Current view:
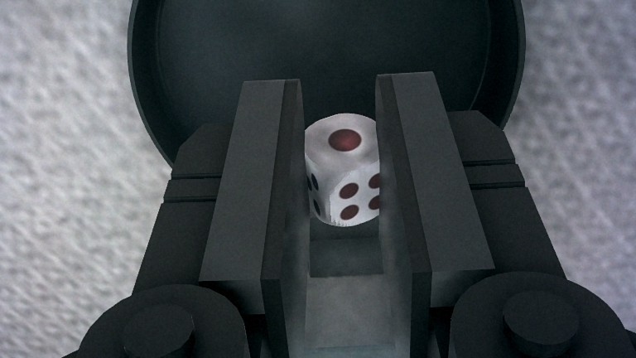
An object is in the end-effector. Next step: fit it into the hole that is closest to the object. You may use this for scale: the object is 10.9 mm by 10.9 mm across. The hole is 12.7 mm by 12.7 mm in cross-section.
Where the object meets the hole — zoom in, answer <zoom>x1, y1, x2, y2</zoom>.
<zoom>260, 58, 560, 358</zoom>
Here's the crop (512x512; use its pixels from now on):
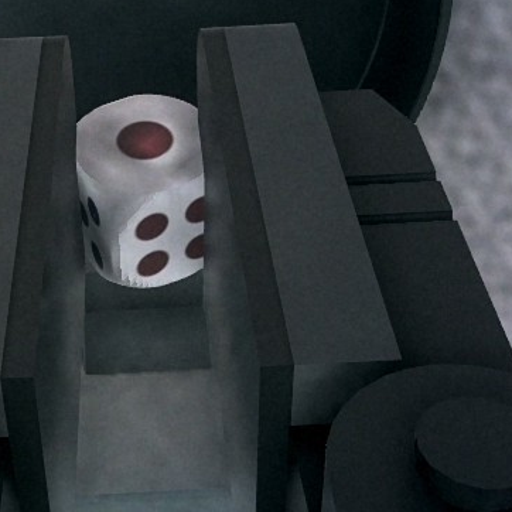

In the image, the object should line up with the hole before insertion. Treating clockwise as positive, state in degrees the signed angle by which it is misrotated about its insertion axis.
-21°

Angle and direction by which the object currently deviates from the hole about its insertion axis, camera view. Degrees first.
21° counterclockwise

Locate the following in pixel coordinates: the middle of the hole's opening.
[146, 318]

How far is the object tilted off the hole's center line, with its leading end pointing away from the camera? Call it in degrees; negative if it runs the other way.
-1

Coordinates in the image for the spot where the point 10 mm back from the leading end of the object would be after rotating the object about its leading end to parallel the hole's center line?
[145, 150]

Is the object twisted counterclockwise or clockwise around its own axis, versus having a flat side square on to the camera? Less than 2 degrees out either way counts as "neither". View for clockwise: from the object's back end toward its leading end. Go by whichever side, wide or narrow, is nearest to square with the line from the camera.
counterclockwise

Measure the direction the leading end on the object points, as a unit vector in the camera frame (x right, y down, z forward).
[0.05, 0.69, 0.72]

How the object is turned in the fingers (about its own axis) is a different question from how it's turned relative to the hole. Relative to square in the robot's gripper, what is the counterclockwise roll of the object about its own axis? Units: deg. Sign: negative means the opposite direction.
23

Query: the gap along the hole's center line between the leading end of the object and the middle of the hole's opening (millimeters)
20

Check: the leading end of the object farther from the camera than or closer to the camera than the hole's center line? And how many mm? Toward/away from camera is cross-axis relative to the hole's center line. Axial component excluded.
7 mm closer

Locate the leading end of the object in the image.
[148, 237]

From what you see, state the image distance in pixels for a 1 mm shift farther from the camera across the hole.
8.1

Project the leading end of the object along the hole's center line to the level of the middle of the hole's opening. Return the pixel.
[152, 376]
